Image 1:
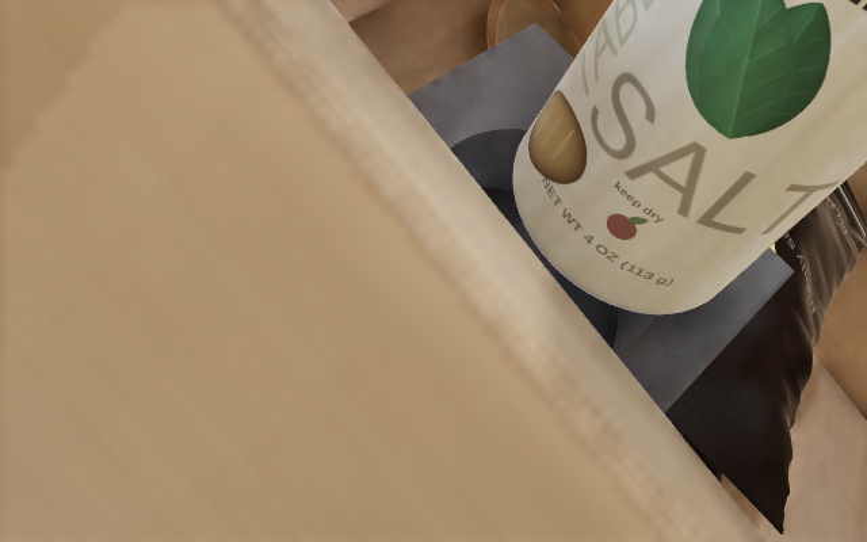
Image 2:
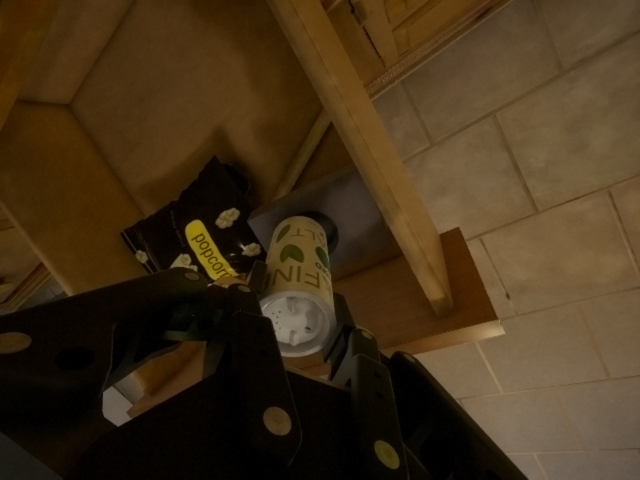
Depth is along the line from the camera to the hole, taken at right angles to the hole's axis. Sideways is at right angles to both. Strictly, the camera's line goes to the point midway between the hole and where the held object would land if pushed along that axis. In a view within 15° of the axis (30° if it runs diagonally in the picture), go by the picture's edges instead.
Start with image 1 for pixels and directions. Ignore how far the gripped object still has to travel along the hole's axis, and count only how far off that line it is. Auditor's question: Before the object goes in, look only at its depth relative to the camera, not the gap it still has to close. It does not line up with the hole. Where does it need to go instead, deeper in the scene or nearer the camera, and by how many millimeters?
Nearer the camera, 5 mm
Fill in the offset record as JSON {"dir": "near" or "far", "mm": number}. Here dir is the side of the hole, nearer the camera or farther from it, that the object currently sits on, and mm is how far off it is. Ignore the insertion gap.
{"dir": "far", "mm": 5}
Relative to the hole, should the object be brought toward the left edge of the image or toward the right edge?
It should be brought toward the left edge.
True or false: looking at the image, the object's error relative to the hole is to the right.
True
